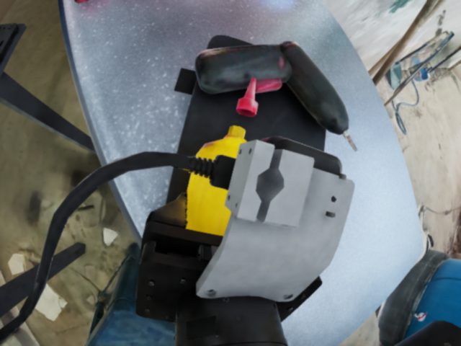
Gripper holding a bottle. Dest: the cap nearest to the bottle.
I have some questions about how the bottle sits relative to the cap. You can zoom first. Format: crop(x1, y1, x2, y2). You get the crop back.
crop(190, 80, 290, 180)
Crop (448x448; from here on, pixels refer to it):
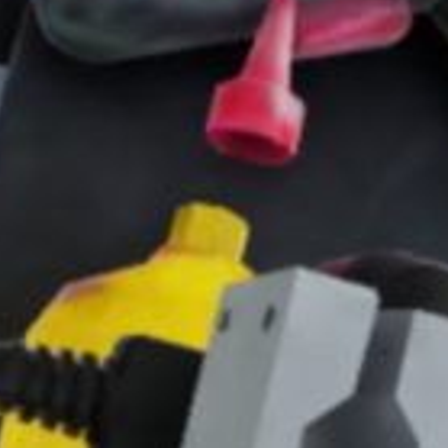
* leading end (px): (212, 220)
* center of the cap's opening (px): (249, 146)
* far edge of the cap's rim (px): (245, 157)
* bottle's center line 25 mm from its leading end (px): (183, 333)
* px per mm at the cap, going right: 4.7
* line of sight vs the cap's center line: 70.8 degrees
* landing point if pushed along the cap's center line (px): (235, 135)
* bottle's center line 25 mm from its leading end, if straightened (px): (181, 336)
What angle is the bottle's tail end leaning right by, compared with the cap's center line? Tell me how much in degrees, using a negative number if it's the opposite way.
0.6
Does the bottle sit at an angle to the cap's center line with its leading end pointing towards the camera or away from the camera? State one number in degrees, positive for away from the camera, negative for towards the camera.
8.4
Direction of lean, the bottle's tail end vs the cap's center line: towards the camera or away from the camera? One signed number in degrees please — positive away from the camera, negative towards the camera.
-8.4
